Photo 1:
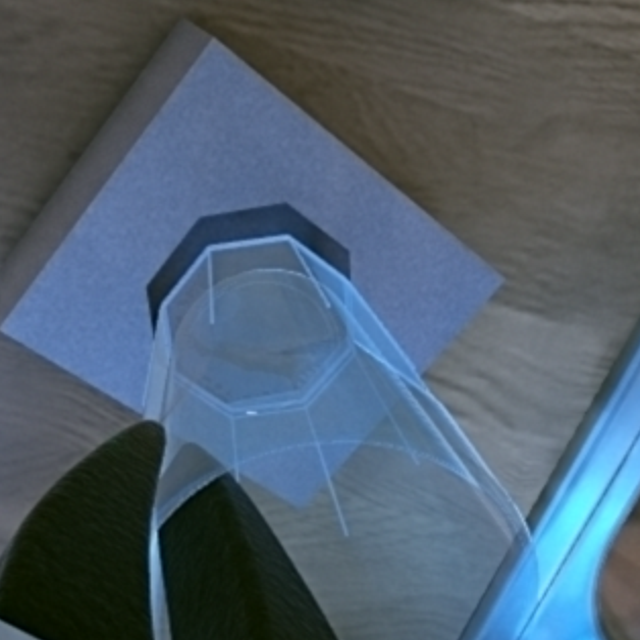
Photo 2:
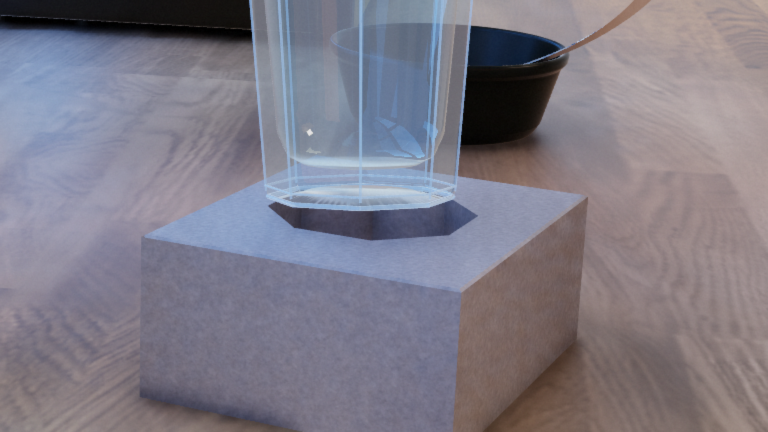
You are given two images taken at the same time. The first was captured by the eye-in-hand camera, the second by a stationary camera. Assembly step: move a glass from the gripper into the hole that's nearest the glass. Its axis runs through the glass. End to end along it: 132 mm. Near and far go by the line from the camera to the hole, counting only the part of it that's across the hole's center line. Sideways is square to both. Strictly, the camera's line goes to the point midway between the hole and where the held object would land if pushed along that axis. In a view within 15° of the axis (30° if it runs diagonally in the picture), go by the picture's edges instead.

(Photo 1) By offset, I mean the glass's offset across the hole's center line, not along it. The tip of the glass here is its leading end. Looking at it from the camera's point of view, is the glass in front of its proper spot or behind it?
behind
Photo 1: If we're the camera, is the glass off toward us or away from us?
away from us
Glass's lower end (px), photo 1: (258, 326)
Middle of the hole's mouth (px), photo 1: (252, 307)
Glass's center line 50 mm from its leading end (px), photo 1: (277, 404)
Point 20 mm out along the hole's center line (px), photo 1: (268, 333)
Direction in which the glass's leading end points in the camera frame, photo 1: [-0.05, -0.43, 0.90]
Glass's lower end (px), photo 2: (360, 199)
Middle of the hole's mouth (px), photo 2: (372, 210)
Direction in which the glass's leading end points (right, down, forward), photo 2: [-0.01, 0.99, 0.14]
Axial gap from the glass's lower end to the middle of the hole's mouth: 4.1 mm
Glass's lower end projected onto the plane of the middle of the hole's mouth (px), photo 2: (360, 211)
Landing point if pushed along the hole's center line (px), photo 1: (254, 320)
